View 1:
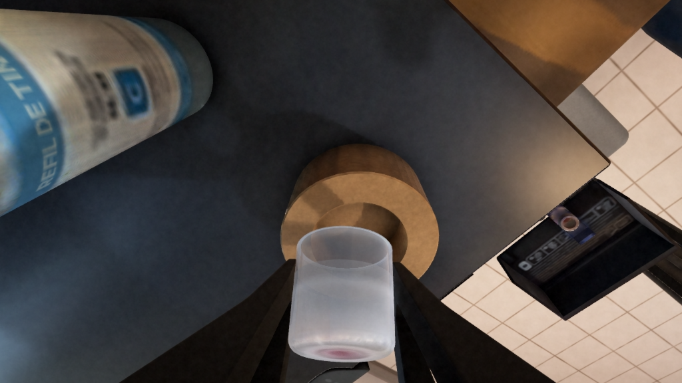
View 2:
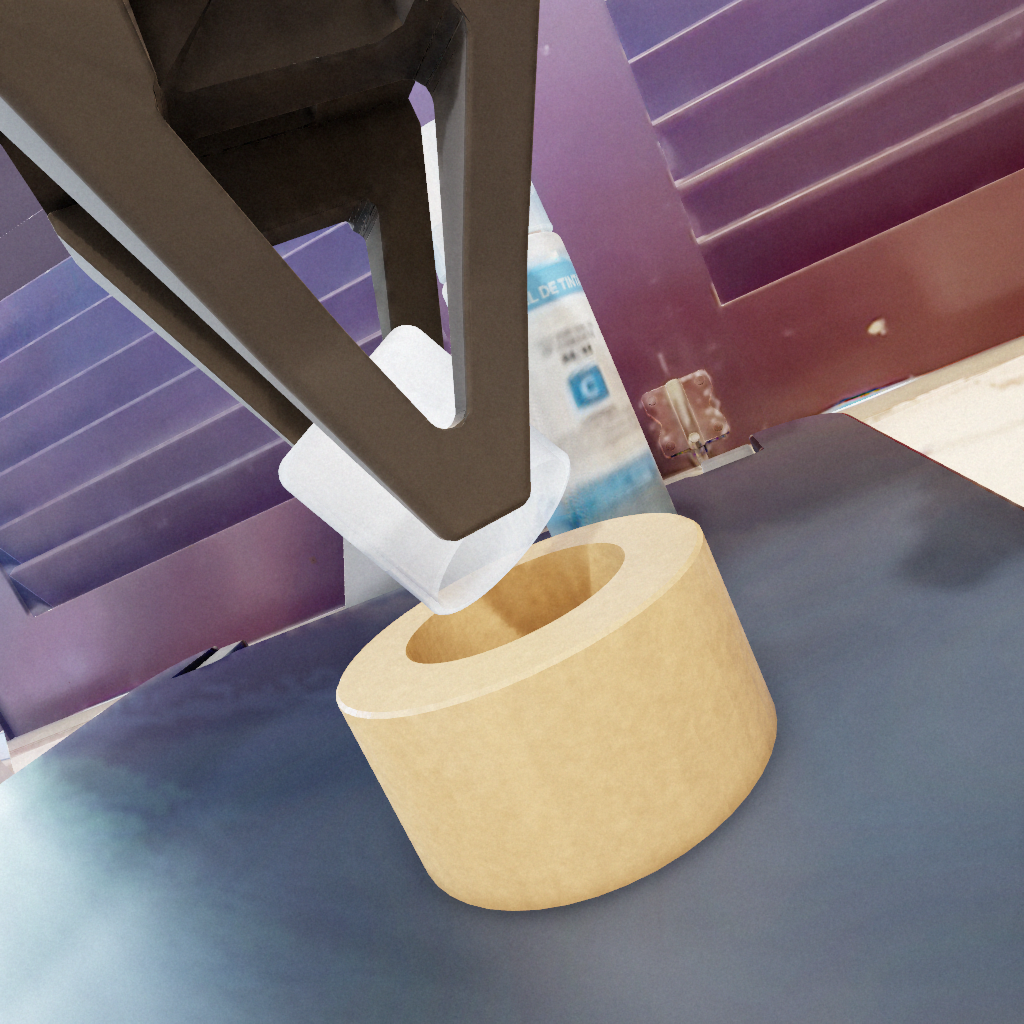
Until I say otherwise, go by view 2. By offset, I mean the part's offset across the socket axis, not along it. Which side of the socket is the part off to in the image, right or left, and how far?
Right, 3 mm
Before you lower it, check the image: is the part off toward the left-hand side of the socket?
No
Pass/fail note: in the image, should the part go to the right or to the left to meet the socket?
To the left
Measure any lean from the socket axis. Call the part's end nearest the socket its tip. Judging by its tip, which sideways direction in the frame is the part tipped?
Right
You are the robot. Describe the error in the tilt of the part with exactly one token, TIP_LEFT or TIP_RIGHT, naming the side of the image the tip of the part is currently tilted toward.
TIP_RIGHT
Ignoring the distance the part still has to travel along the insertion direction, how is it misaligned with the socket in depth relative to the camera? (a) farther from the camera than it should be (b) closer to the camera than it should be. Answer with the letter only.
a
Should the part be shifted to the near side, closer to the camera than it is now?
Yes
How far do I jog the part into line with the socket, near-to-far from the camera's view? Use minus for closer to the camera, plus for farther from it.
-7 mm
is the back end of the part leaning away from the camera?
no
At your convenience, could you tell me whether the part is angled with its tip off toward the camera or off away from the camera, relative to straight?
Away
